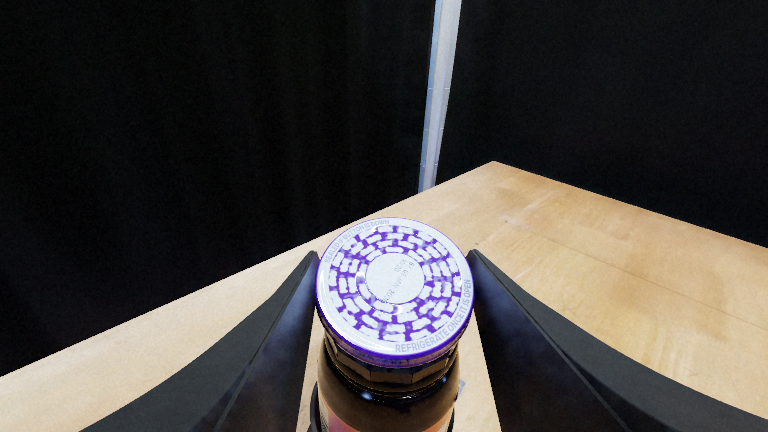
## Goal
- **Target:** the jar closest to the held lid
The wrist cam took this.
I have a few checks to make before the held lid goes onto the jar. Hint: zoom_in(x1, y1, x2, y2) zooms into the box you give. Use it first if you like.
zoom_in(280, 212, 500, 432)
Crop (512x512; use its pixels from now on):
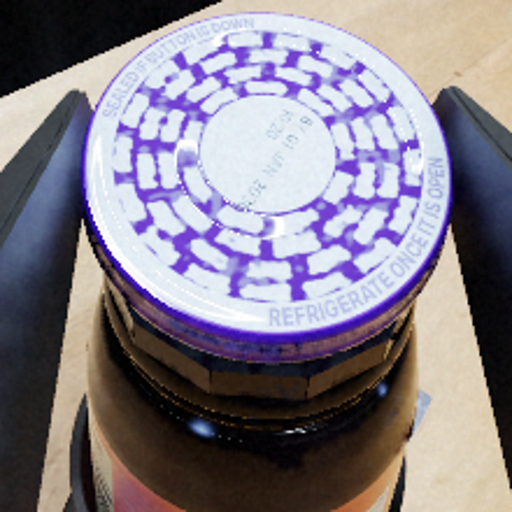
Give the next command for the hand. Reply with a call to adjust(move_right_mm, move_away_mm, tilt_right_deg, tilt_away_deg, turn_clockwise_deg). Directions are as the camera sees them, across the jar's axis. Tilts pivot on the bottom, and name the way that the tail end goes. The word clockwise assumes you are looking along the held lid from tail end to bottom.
adjust(0.6, -0.5, -1, 17, 0)
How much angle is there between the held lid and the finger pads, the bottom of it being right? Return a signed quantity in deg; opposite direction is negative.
-1
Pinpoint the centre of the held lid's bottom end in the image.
(265, 171)
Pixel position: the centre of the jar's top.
(263, 232)
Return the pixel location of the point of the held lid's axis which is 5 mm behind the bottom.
(267, 156)
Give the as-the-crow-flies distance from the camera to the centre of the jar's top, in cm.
14.8 cm
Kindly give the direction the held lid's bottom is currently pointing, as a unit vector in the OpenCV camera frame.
[-0.04, 0.68, 0.74]
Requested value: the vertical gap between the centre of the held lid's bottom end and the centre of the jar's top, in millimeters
15.2
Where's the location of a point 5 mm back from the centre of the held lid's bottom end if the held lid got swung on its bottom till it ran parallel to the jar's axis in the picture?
(267, 150)
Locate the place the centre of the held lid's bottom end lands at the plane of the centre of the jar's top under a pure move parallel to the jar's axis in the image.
(260, 229)
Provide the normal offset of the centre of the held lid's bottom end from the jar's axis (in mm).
0.8
